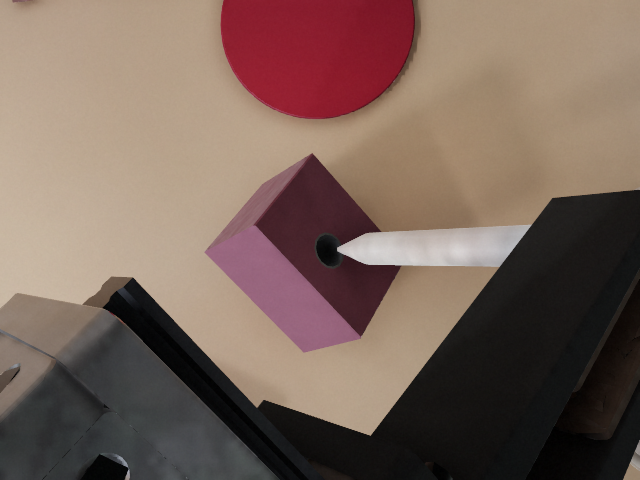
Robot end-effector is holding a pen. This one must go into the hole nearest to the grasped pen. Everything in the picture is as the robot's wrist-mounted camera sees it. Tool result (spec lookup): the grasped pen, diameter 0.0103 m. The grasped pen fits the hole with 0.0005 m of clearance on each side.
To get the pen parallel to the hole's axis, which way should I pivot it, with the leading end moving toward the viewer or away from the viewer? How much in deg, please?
9 deg toward
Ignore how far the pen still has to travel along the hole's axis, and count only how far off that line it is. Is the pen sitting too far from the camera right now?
Yes
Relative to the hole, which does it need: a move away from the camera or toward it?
toward
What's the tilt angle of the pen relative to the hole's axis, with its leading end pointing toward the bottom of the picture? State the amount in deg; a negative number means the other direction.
-12
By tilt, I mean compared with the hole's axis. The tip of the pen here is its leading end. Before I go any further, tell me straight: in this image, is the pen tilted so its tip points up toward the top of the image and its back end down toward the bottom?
Yes
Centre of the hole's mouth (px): (329, 250)
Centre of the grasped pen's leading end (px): (337, 249)
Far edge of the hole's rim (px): (340, 245)
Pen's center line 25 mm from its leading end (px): (384, 248)
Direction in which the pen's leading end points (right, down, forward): [-0.56, 0.02, 0.83]
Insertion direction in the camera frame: [-0.61, 0.27, 0.75]
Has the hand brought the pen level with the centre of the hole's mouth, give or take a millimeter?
Yes
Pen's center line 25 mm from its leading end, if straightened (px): (387, 228)
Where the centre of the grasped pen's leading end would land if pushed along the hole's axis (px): (336, 250)
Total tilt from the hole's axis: 15 deg
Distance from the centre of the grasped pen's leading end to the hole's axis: 3.1 mm
